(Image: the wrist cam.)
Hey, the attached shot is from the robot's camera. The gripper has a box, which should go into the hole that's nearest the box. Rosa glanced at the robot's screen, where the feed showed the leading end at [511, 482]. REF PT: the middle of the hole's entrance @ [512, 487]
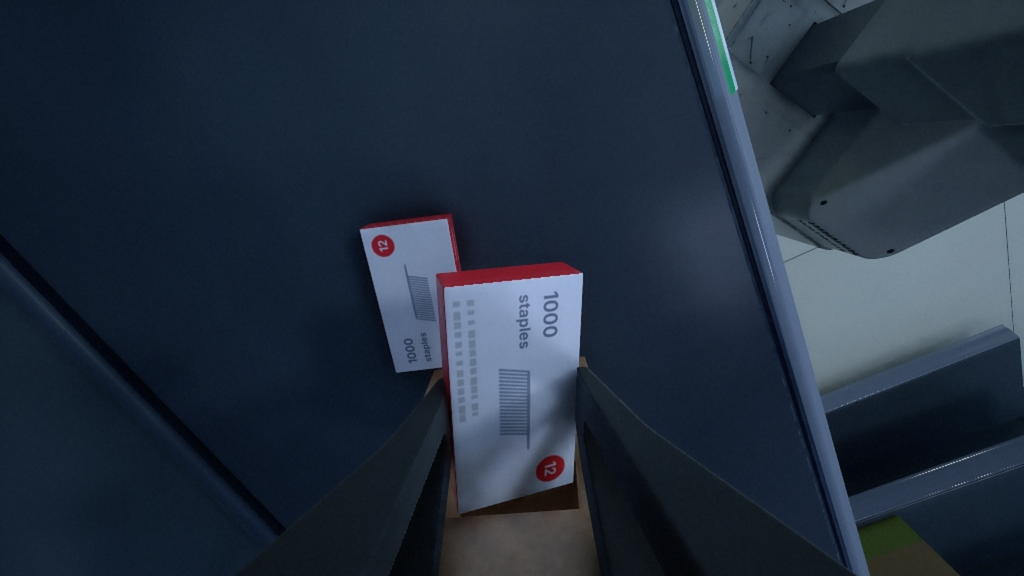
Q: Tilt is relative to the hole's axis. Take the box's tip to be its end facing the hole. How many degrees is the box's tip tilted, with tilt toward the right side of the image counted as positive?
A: -6.2°
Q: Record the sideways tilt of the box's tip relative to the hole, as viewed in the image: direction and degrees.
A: Left, 6.2°
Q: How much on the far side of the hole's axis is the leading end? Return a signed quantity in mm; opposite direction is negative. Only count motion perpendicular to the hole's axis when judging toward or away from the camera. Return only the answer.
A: -0.1
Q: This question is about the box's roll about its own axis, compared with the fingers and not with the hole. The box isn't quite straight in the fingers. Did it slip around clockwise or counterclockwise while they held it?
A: It slipped around counterclockwise, 17.2 degrees.
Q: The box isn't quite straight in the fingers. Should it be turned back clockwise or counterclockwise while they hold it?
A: It should be turned back clockwise, 17.2 degrees.
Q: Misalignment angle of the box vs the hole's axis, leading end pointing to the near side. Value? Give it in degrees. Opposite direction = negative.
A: 1.0
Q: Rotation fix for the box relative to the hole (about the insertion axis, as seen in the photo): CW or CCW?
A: CW
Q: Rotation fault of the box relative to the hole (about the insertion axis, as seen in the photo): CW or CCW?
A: CCW
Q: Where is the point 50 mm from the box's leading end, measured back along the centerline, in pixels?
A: [510, 334]
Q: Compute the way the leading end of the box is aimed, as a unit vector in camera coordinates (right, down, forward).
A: [0.01, 0.95, 0.30]
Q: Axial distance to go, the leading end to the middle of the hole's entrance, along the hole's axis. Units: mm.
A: 2.1 mm
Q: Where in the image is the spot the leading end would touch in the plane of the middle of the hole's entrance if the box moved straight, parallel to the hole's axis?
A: [512, 487]
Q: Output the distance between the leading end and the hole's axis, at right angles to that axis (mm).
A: 0.2 mm
